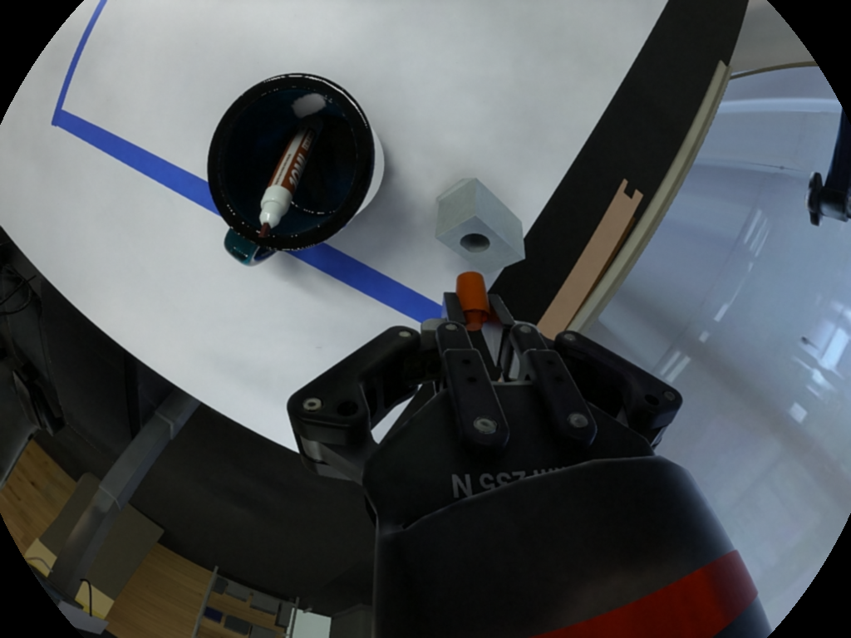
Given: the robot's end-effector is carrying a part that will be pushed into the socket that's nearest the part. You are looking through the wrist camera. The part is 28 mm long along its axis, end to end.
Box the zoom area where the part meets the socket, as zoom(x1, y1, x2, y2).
zoom(330, 170, 540, 380)
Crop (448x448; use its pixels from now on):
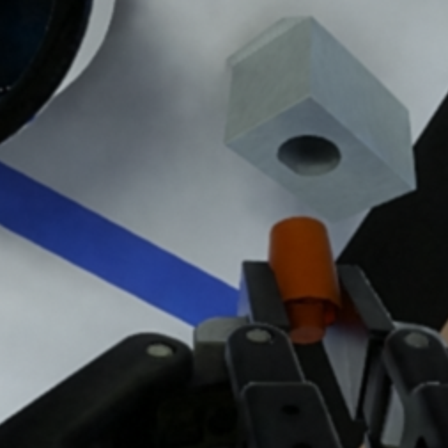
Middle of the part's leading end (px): [298, 232]
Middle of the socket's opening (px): [309, 156]
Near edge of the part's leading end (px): [298, 215]
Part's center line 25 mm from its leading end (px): [305, 322]
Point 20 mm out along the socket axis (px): [307, 212]
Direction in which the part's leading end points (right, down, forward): [0.00, -0.89, 0.45]
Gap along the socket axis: 33.2 mm
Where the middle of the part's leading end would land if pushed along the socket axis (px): [301, 134]
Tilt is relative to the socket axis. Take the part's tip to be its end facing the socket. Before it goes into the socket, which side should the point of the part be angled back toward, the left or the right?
It should be angled back toward the right.
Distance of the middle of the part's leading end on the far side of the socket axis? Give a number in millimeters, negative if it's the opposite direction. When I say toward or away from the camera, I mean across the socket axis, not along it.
-9.6
